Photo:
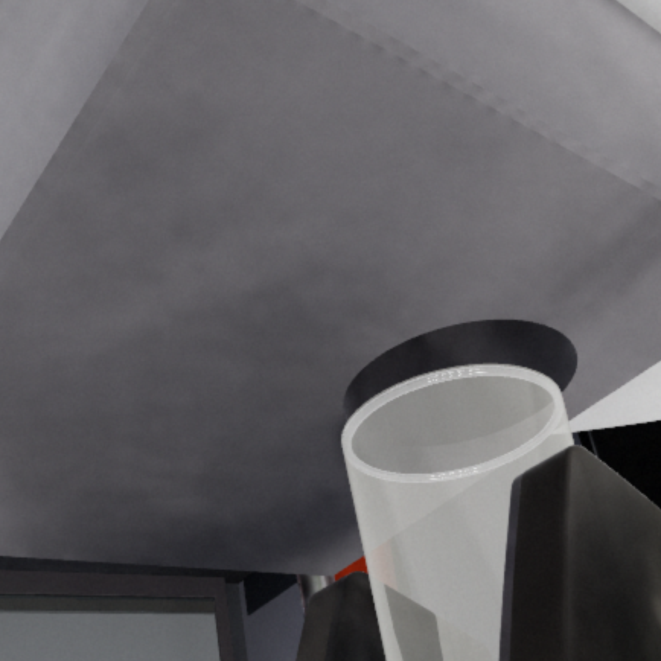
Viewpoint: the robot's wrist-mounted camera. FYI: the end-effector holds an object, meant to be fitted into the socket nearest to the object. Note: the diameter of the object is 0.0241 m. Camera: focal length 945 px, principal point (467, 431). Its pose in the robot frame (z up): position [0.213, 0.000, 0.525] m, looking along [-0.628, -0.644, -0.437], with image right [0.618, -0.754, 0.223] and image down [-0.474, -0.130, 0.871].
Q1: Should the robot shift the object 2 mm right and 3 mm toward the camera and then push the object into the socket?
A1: Yes. It's already straight, so go ahead.
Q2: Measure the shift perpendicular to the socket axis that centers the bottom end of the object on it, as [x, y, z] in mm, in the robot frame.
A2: [3.7, 1.1, 0.0]
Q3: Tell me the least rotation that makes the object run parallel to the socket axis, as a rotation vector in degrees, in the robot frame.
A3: [1, 0, 0]
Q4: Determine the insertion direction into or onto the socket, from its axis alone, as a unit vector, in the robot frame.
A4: [0.00, 0.00, -1.00]
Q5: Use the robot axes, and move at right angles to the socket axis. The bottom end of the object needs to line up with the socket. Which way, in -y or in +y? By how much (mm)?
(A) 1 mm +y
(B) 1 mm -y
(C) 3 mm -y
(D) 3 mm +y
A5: A
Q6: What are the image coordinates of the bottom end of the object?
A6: (453, 425)
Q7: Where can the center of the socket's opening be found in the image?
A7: (461, 389)
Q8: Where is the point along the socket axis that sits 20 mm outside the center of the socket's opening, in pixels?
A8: (507, 567)
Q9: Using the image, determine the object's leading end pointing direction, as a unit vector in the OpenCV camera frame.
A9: [-0.21, -0.87, 0.45]
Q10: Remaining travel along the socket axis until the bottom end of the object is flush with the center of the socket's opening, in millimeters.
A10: 2 mm
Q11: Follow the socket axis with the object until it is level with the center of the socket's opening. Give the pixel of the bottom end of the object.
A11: (448, 407)
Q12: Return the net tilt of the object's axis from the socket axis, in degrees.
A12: 1°
